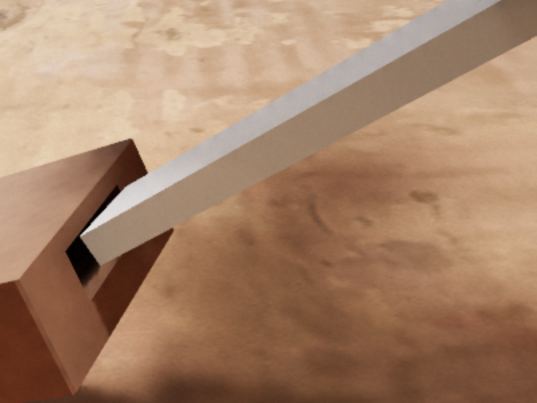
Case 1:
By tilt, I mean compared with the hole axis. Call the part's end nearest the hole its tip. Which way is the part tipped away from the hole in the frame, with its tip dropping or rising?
dropping

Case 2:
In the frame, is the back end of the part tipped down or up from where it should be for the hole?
up

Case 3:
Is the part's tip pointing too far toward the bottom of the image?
Yes

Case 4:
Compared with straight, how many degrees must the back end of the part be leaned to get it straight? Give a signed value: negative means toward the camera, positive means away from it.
+4°

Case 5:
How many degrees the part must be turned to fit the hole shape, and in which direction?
4° counterclockwise

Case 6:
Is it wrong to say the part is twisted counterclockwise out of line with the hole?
Yes

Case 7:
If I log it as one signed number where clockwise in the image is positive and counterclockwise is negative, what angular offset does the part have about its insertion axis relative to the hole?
4°

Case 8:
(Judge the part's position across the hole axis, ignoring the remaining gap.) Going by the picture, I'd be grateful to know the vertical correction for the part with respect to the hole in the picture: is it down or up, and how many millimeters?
Down, 2.3 mm

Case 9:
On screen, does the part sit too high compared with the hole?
Yes

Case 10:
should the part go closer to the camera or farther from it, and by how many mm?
farther from the camera, 2.3 mm

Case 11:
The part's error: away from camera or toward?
Toward the camera.
